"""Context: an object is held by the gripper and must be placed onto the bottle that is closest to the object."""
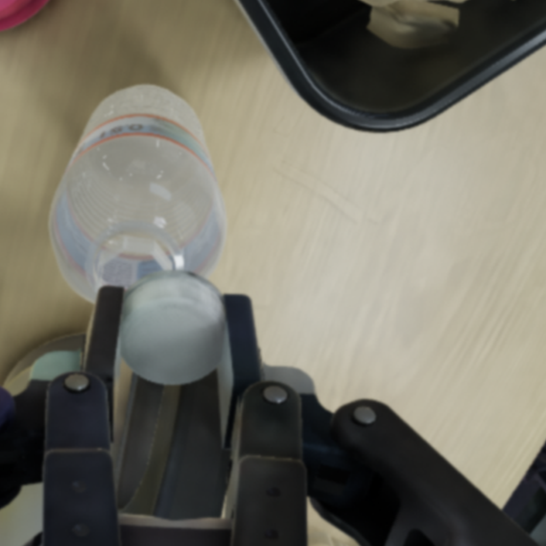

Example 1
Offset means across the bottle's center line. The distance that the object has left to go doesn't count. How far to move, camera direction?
1.7 mm away from the camera.
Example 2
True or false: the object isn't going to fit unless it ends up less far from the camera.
False
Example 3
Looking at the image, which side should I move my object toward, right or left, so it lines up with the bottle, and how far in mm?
Left, 11.0 mm
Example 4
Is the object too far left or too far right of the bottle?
right
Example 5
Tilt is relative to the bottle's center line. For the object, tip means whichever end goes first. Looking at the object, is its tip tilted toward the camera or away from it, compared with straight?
toward
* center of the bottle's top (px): (133, 282)
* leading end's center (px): (172, 316)
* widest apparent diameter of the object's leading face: 110 px
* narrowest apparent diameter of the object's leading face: 90 px
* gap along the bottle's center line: 24.5 mm
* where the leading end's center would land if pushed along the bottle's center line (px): (170, 277)
